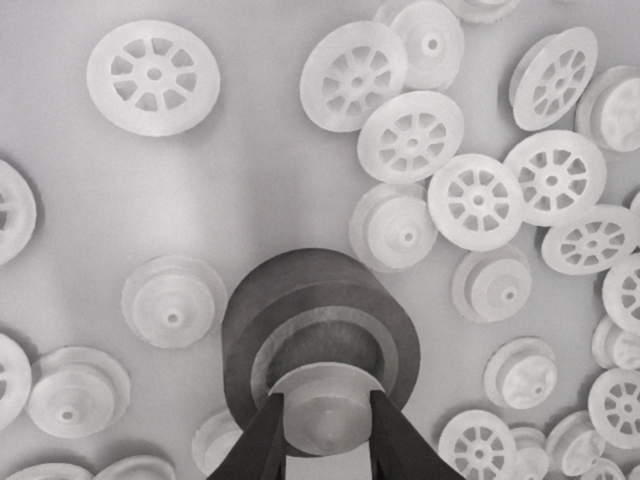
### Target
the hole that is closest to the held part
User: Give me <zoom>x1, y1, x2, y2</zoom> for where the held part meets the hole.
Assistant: <zoom>190, 200, 470, 480</zoom>
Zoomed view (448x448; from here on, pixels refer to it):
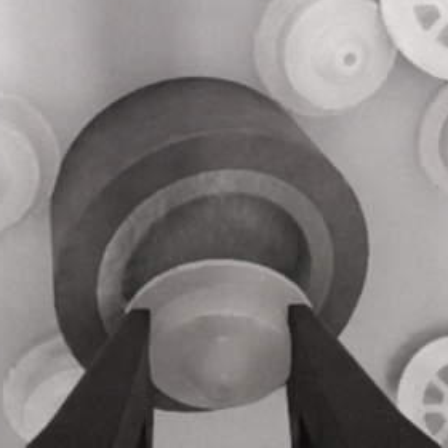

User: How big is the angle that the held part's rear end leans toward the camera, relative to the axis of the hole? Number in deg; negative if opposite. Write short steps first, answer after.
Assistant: If it were straight, the held part would be seen about 39° from end-on
It's seen about 50° from end-on
Its rear end leans 50 - 39 = 11° away from the camera, so its leading end points toward the camera
Answer: -11

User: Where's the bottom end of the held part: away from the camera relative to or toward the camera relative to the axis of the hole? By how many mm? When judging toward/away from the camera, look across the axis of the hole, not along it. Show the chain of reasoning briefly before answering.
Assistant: Leading end at (218, 322), hole at (219, 280)
Gap along the axis ≈ 7.9 mm
Pushed straight in, it lands at (207, 292)
Its miss has a component of 5.8 px away from the camera
Scale that way ≈ 5.26 px/mm
Offset = 5.8 / 5.26 = 1.1 mm
Answer: 1.1 mm away

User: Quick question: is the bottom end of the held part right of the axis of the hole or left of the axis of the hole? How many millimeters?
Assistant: 2.4 mm left

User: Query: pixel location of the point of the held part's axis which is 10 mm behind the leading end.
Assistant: (220, 381)

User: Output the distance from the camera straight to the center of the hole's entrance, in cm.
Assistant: 12.5 cm
